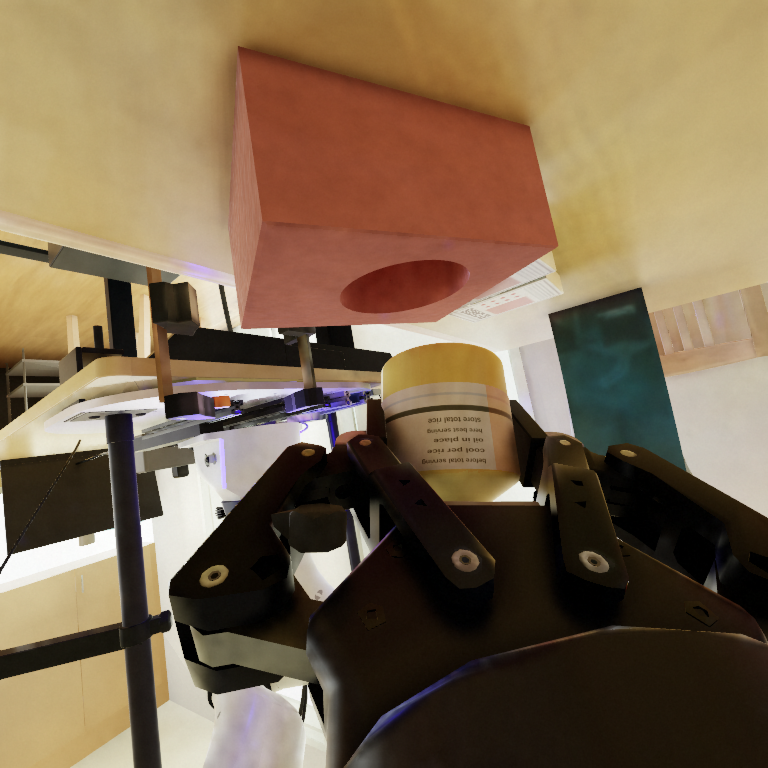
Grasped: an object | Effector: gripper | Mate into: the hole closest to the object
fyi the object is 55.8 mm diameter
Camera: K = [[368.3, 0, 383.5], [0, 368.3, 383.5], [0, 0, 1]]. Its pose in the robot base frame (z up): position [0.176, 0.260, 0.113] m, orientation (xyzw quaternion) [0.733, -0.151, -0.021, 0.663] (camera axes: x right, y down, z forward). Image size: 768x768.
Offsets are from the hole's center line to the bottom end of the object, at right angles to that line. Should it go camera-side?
Yes.

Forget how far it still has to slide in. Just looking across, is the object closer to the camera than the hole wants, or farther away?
farther away

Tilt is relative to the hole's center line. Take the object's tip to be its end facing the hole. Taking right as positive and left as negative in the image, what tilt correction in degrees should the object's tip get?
-6°

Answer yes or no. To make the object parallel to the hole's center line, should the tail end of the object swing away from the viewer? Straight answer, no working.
yes

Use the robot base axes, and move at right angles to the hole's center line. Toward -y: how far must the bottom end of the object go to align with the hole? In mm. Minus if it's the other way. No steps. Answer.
-11.8

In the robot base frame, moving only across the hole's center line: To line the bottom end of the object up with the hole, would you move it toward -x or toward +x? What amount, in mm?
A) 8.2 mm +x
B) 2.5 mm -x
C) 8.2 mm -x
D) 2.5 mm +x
C

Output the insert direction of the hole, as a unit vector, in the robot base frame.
[0.00, 0.00, -1.00]

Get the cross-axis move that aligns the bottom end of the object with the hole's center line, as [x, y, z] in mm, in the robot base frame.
[-8.2, 11.8, 0.0]
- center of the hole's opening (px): x=404, y=290
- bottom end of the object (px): x=440, y=367
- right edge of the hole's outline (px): x=470, y=276
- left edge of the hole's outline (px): x=341, y=304
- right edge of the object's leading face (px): x=499, y=362
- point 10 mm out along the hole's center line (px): x=408, y=312

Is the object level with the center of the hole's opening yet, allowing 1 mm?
no
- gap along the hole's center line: 35.5 mm
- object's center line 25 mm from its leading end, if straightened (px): x=450, y=421
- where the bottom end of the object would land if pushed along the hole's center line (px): x=426, y=294
